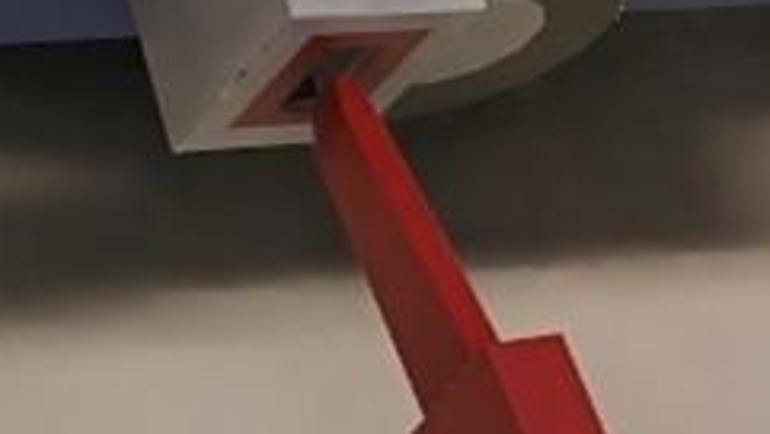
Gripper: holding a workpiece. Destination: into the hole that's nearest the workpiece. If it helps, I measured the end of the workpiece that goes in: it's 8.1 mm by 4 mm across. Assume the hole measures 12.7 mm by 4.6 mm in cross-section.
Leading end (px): (329, 90)
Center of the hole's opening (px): (329, 78)
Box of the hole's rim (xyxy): [279, 47, 380, 109]
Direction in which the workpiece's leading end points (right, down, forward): [-0.37, -0.84, 0.40]
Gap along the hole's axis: 0.0013 m
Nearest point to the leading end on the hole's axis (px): (332, 90)
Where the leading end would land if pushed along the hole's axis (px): (325, 79)
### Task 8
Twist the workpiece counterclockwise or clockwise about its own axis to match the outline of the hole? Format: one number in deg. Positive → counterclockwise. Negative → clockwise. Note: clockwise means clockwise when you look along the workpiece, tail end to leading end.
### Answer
-0.1
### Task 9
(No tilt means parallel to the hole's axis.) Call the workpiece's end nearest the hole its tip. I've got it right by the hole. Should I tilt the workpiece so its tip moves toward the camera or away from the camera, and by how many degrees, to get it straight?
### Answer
Tip toward the camera, 4.4°
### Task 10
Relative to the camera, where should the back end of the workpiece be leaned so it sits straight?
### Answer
Away from the camera
